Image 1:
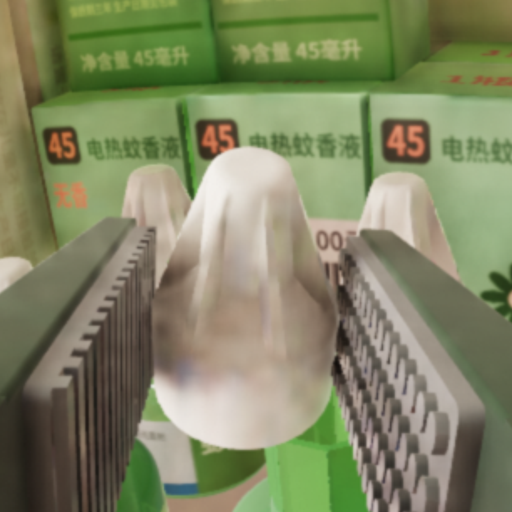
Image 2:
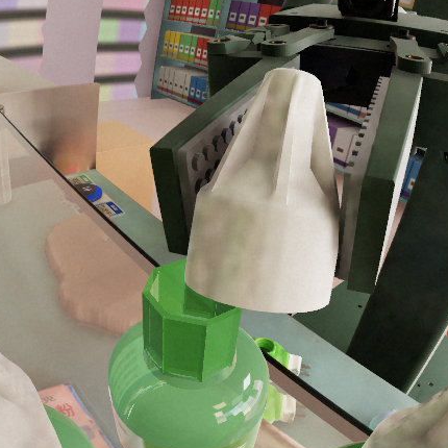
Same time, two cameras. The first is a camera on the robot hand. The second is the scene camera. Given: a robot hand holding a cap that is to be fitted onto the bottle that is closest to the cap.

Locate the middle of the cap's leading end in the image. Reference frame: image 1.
(243, 378)
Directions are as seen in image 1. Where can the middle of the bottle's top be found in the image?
(330, 410)
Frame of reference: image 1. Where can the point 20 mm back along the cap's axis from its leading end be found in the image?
(246, 281)
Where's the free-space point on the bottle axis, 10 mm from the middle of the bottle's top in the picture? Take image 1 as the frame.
(326, 353)
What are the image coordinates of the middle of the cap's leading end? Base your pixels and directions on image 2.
(257, 287)
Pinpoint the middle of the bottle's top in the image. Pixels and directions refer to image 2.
(194, 289)
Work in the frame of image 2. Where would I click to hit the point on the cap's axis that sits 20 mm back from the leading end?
(274, 179)
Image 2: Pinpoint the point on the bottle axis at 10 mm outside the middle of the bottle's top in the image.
(198, 247)
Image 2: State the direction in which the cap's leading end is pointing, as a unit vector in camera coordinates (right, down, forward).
[-0.18, 0.97, 0.18]
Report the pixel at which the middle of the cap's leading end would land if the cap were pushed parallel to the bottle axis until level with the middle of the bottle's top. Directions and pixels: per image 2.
(251, 313)
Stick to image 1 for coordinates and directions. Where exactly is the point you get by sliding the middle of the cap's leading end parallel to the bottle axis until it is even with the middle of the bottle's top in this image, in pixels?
(247, 415)
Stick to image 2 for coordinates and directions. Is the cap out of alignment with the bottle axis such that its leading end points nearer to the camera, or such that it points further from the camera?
Nearer
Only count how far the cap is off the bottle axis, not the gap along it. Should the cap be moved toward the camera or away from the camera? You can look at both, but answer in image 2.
away from the camera
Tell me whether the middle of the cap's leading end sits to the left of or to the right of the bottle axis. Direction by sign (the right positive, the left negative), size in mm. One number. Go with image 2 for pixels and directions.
+12
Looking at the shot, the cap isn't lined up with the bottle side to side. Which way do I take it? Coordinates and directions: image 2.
Left
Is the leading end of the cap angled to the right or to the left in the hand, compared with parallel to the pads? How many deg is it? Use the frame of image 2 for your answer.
1° left
